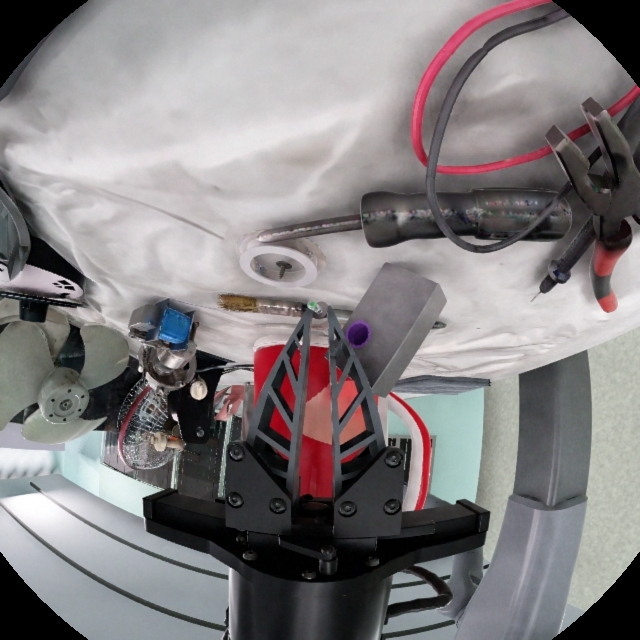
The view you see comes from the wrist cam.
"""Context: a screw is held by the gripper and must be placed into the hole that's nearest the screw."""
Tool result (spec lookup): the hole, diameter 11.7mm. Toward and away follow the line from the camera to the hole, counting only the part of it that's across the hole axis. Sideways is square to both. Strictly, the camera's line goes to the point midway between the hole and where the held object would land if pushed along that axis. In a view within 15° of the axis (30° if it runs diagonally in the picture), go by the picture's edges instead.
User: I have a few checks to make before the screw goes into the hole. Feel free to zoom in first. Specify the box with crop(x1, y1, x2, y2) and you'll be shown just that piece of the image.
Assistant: crop(280, 260, 380, 360)
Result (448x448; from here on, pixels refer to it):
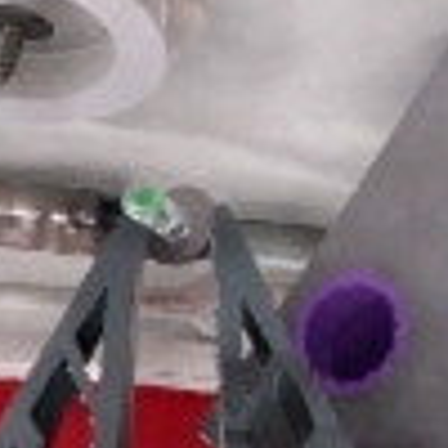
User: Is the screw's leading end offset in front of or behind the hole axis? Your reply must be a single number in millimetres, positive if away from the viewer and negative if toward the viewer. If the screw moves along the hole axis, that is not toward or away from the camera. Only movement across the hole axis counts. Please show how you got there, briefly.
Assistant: Leading end at (190, 232), hole at (348, 332)
Gap along the axis ≈ 24.8 mm
Pushed straight in, it lands at (315, 313)
Its miss has a component of 39.3 px away from the viewer
Scale that way ≈ 7.35 px/mm
Offset = 39.3 / 7.35 = 5.3 mm
Answer: 5.3
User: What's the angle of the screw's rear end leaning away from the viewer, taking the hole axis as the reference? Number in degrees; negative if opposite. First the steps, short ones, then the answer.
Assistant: If it were straight, the screw would be seen about 42° from end-on
It's seen about 39° from end-on
Its rear end leans 42 - 39 = 3° toward the viewer, so its leading end points away from the viewer
Answer: -3
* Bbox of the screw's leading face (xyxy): [156, 194, 225, 271]
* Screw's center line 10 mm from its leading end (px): (132, 195)
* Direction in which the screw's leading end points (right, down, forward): [0.54, 0.32, 0.78]
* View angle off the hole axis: 34°
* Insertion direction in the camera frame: [0.58, 0.34, 0.74]
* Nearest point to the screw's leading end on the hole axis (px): (226, 253)
